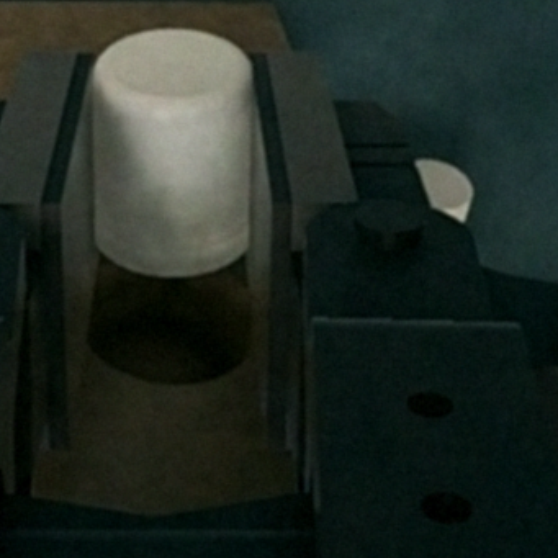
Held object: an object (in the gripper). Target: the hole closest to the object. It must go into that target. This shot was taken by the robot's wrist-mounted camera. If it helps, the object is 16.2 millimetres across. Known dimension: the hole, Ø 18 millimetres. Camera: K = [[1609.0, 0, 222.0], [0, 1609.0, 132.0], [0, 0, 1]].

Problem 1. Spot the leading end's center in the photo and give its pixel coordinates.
(173, 226)
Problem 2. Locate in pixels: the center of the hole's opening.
(168, 315)
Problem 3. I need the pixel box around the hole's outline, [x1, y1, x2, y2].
[75, 251, 259, 384]
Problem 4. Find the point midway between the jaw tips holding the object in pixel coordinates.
(171, 173)
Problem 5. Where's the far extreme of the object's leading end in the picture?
(182, 179)
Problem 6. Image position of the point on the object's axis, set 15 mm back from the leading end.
(173, 97)
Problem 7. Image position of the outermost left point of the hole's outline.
(76, 300)
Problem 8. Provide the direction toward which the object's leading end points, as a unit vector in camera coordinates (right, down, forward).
[-0.02, 0.83, 0.55]
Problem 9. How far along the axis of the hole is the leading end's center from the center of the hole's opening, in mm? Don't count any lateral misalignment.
6 mm
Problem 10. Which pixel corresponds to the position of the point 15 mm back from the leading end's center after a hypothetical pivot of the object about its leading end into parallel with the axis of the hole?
(192, 107)
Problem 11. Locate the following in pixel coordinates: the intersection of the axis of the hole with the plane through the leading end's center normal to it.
(175, 273)
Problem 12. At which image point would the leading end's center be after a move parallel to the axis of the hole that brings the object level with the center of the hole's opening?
(166, 268)
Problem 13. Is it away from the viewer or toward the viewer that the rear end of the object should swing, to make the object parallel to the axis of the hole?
Toward
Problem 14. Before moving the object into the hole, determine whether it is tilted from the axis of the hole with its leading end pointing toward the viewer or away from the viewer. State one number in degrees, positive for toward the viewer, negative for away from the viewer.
5
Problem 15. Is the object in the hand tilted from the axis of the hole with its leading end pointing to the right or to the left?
Right
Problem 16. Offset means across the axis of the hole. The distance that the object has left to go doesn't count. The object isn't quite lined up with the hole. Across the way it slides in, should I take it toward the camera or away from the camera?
toward
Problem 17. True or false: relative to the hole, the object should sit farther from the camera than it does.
False
